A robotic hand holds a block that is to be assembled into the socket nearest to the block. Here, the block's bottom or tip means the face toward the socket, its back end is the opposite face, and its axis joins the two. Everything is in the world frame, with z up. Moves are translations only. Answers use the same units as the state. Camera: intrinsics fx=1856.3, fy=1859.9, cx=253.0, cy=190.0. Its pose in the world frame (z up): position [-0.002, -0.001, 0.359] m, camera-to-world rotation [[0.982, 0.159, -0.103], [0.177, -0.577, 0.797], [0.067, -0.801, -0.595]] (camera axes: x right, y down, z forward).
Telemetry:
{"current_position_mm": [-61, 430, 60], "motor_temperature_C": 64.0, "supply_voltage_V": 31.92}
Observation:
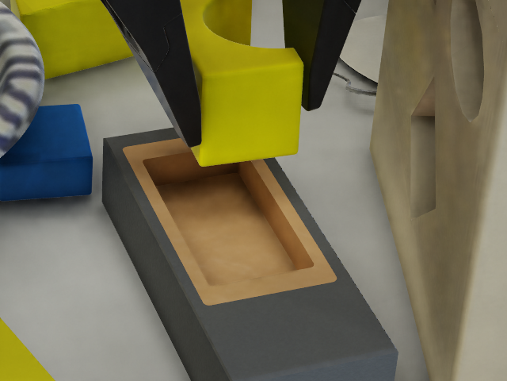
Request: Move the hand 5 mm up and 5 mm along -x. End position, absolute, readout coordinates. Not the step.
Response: [-66, 430, 65]

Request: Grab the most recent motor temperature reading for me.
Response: 64.0 C

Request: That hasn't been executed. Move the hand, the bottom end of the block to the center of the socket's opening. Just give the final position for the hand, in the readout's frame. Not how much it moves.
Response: [-55, 412, 37]
